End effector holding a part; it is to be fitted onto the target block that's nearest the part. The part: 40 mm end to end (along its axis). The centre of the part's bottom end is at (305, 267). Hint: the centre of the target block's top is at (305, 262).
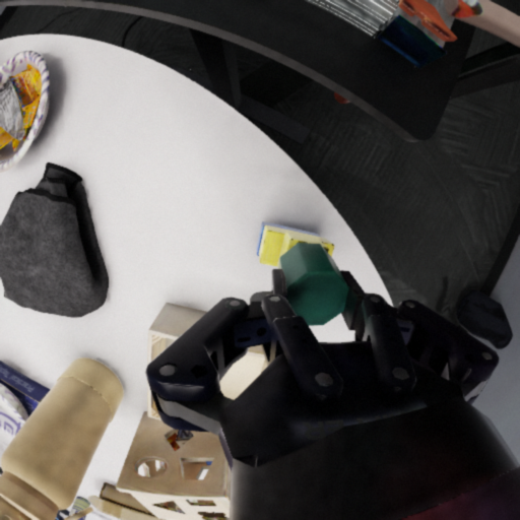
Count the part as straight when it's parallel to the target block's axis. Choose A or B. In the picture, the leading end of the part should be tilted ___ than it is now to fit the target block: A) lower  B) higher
A
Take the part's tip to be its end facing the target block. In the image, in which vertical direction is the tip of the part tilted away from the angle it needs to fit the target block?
Up
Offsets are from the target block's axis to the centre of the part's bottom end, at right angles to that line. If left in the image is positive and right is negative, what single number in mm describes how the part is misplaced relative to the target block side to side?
+2.0 mm
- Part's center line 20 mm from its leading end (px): (310, 282)
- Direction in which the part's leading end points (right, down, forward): [-0.01, -0.44, 0.90]
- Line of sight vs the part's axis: 29°
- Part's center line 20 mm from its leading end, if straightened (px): (311, 277)
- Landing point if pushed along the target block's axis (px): (302, 263)
